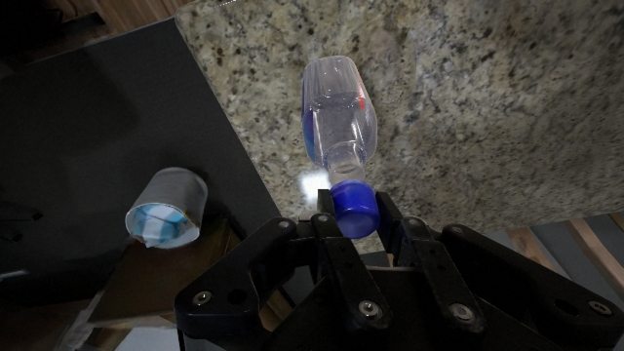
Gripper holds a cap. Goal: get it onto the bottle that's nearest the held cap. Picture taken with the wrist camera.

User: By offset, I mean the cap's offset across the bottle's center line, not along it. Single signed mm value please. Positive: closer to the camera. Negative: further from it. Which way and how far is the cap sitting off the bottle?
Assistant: -2.4
